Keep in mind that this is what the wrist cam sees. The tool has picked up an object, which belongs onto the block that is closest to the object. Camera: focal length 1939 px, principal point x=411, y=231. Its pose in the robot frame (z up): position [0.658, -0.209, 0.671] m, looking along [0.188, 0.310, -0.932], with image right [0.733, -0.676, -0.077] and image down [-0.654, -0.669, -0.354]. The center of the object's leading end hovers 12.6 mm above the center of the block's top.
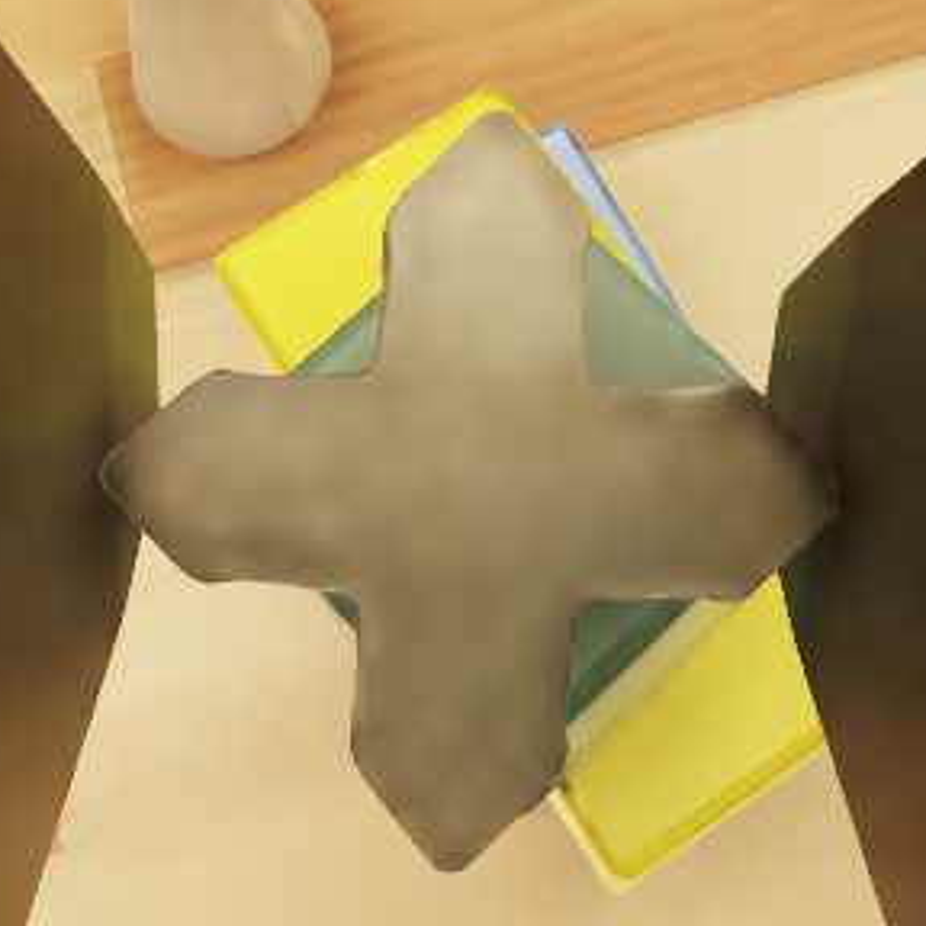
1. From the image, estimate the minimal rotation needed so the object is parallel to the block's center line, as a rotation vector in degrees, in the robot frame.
[-15, 6, 0]
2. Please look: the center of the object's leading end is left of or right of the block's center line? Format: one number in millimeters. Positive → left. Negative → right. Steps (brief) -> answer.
Leading end at x=450, y=470, block at x=510, y=455
Gap along the axis ≈ 12.6 mm
Pushed straight on, it lands at x=462, y=518
Its miss has a component of 48.7 px left
Scale that way ≈ 15.81 px/mm
Offset = 48.7 / 15.81 = 3.1 mm
Final answer: 3.1
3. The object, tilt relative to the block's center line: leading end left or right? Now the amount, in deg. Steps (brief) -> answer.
Leading end at x=450, y=470
20 mm back along its center line: x=467, y=480
If it were straight, that would be at x=426, y=369
The difference has a component of 39.1 px right
At about 21.28 px/mm, that's 39.1 / 21.28 = 1.8 mm
Its rear end leans asin(1.8 / 20) = 5° that way, so its leading end points left
Final answer: 5° left
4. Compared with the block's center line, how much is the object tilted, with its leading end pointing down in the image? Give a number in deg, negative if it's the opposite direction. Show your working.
Leading end at x=450, y=470
20 mm back along its center line: x=467, y=480
If it were straight, that would be at x=426, y=369
The difference has a component of 107.7 px down in the image
At about 20.68 px/mm, that's 107.7 / 20.68 = 5.2 mm
Its rear end leans asin(5.2 / 20) = 15° that way, so its leading end points up in the image
Final answer: -15
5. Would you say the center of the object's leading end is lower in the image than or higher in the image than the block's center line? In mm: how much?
4.0 mm lower
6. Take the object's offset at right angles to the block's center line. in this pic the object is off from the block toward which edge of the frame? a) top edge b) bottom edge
b
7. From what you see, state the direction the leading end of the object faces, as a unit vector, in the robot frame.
[0.11, 0.25, -0.96]
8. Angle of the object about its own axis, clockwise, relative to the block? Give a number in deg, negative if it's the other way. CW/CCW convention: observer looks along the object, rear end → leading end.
1
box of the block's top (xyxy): [190, 157, 839, 791]
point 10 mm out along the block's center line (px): x=505, y=413
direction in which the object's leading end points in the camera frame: [-0.02, 0.10, 0.99]
